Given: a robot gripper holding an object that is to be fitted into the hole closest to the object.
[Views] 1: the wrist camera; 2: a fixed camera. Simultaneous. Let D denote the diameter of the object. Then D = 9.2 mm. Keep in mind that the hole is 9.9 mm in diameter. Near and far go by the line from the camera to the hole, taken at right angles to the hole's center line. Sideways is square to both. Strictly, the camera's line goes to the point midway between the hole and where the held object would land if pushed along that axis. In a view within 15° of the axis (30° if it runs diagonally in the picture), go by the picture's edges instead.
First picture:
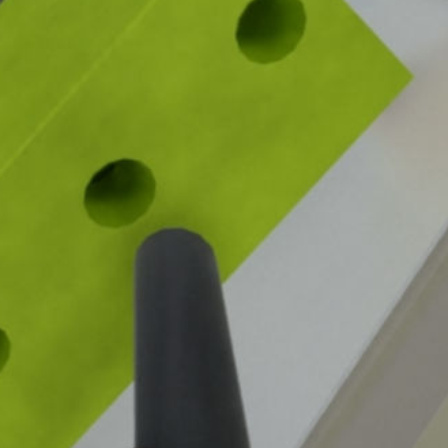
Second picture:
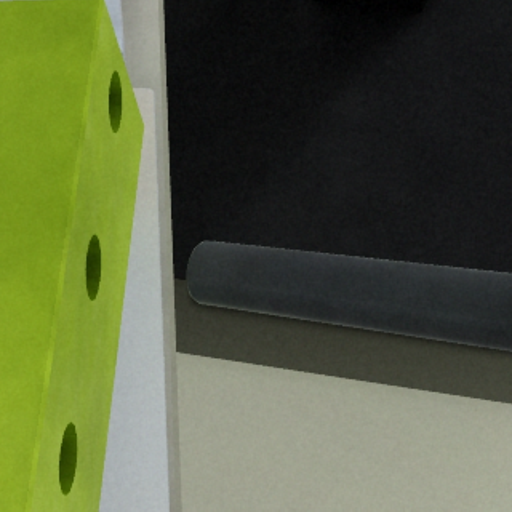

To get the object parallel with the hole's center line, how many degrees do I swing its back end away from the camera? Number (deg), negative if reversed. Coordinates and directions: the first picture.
17

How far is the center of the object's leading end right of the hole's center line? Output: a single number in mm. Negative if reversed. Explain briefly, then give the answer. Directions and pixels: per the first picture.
Leading end at (174, 261), hole at (120, 193)
Gap along the axis ≈ 15.6 mm
Pushed straight in, it lands at (121, 193)
Its miss has a component of 1.1 px right
Scale that way ≈ 7.88 px/mm
Offset = 1.1 / 7.88 = 0.1 mm
Final answer: 0.1

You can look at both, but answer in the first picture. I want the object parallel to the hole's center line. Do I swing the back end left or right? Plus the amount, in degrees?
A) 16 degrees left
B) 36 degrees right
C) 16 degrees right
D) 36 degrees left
C

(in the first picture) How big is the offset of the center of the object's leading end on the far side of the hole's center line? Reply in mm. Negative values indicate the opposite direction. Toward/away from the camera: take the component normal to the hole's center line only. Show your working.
The first picture: leading end at (174, 261), hole at (120, 193)
The second picture: leading end at (200, 271), hole at (93, 267)
Let g be the gap along the axis, d the offset away from the first picture's camera, and s the offset to the right in the first picture
s ≈ 0.1 mm
In the first picture it looks 9.4 mm out along the axis: 0.6 g + 0.8 d = 9.4
In the second picture it looks 15.2 mm out along the axis: 0.97 g + 0.19 d + 0.13 s = 15.2
Solving: g = 15.7 mm, d = 0.0 mm
Final answer: 0.0
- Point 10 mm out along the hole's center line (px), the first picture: (152, 234)
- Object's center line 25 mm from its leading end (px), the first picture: (188, 409)
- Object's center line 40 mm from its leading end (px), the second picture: (495, 309)
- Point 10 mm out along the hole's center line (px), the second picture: (161, 270)
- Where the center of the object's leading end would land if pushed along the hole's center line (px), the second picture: (93, 267)

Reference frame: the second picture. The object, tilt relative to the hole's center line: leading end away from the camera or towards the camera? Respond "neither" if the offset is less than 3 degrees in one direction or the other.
Away

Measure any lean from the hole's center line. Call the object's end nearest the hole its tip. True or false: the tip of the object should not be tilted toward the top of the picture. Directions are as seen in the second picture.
True

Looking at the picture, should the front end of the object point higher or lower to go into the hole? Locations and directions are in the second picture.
lower
